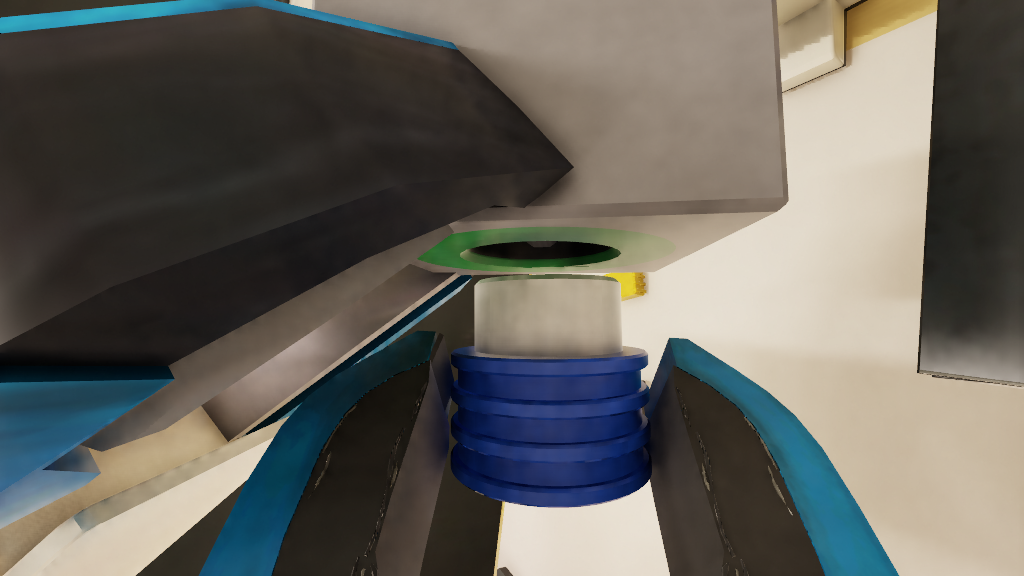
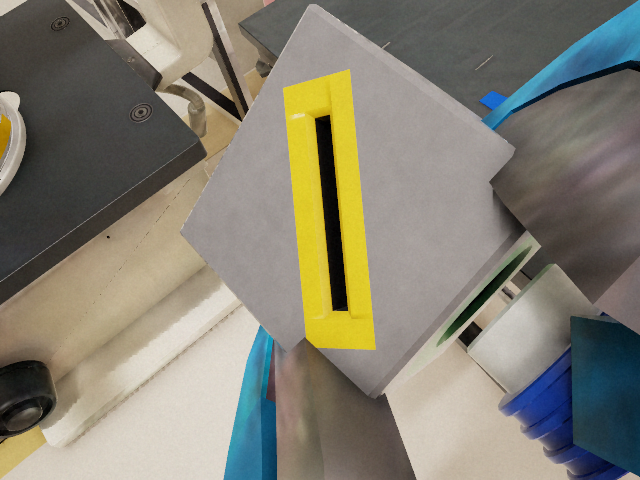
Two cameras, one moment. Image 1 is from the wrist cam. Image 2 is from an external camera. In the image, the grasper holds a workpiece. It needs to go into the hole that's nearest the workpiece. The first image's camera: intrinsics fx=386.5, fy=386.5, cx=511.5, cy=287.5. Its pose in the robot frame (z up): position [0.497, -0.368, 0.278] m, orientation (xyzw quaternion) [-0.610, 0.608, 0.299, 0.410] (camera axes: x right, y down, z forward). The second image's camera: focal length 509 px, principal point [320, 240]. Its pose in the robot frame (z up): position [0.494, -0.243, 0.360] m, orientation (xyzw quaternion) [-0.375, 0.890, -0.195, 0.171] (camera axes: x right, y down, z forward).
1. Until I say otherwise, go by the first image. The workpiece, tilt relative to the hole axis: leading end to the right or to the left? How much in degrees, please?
0°
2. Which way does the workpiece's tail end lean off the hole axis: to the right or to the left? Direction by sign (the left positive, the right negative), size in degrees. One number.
0
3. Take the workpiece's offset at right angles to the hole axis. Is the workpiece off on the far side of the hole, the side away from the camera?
No
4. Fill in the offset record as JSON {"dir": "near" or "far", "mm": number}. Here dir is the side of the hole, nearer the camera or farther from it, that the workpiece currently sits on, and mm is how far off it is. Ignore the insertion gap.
{"dir": "near", "mm": 1.9}
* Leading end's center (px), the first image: [546, 281]
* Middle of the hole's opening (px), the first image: [538, 255]
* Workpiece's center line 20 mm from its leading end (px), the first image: [547, 372]
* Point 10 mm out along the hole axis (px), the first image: [539, 299]
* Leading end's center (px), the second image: [507, 306]
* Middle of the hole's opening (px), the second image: [483, 296]
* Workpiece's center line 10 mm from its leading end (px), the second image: [539, 334]
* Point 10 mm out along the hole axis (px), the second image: [513, 323]
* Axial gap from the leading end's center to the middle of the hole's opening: 6.1 mm
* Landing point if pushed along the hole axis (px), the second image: [489, 290]
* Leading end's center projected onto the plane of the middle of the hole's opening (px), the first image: [545, 254]
